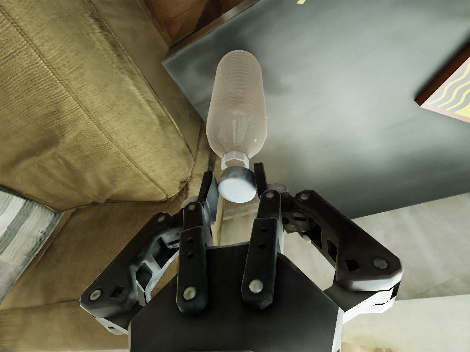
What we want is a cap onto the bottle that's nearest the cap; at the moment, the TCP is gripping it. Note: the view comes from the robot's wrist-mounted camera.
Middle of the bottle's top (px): [234, 167]
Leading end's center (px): [238, 179]
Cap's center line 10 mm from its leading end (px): [236, 188]
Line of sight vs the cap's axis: 47°
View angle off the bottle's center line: 45°
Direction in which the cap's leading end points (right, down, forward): [0.19, -0.70, 0.69]
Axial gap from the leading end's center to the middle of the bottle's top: 20 mm
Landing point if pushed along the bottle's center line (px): [239, 162]
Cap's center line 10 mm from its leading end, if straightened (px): [238, 189]
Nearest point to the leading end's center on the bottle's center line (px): [234, 185]
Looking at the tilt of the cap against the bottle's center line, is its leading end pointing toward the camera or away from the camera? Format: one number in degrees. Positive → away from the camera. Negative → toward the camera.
2
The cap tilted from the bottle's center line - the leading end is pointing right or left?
Right
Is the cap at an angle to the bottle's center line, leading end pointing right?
Yes
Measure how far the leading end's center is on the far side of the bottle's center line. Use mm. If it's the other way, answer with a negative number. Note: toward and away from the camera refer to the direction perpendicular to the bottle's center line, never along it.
-7
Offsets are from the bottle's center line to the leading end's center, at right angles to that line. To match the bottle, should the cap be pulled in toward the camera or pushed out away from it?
Pushed out
